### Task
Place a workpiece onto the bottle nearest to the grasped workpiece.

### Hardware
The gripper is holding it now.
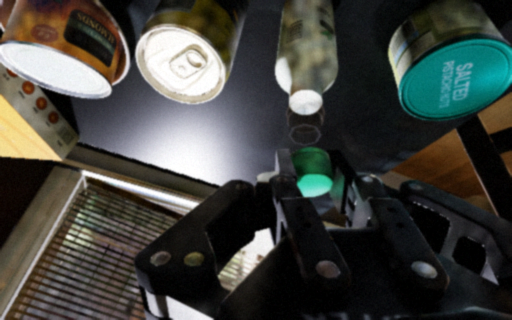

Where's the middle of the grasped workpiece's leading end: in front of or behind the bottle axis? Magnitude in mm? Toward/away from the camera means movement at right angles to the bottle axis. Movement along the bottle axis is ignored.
0.1 mm in front

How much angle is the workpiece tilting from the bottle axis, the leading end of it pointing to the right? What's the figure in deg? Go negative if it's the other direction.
-6.8
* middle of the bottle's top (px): (304, 135)
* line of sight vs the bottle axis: 48.0°
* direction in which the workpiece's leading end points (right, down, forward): [0.00, -0.78, 0.62]
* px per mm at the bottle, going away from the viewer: 1.1

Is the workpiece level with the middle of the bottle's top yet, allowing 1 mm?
no
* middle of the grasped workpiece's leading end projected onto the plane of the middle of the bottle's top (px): (307, 135)
